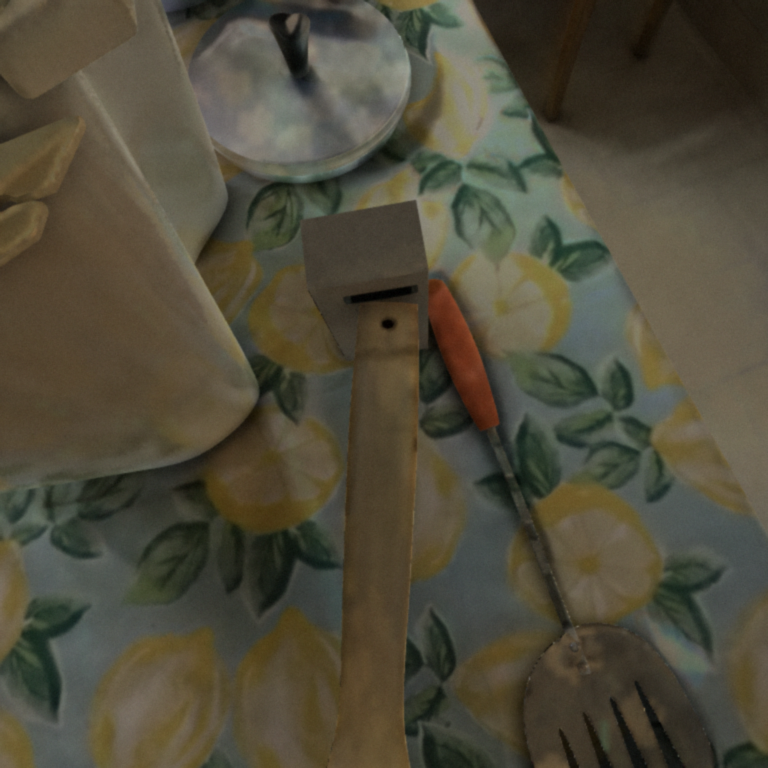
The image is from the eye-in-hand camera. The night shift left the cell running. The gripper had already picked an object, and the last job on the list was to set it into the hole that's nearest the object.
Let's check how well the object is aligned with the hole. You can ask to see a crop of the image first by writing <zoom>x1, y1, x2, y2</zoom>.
<zoom>230, 200, 520, 490</zoom>
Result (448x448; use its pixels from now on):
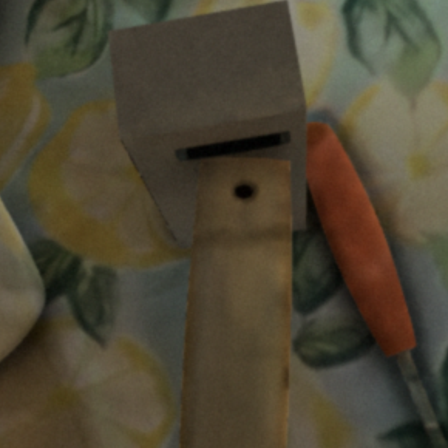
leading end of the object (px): (244, 162)
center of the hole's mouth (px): (233, 147)
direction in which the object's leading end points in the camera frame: [0.03, -0.86, 0.51]
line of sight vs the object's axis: 50°
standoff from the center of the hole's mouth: 2.8 mm
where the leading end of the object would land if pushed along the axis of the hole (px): (242, 153)
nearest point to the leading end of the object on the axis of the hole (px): (234, 156)
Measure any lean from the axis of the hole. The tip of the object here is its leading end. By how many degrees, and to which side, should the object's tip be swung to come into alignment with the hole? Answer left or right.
8 degrees, left
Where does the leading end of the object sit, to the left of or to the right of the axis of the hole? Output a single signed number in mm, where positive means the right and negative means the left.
2.5
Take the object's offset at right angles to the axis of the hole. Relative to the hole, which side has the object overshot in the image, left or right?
Right
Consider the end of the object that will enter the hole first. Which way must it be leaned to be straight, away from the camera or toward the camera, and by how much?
Toward the camera, 16°
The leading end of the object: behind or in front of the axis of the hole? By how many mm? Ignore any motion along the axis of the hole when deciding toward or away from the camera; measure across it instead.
5.5 mm behind
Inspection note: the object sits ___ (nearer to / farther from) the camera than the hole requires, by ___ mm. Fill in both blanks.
Farther from, 5.5 mm
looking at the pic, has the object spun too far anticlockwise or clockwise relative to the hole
clockwise
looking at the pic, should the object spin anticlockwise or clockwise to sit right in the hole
anticlockwise
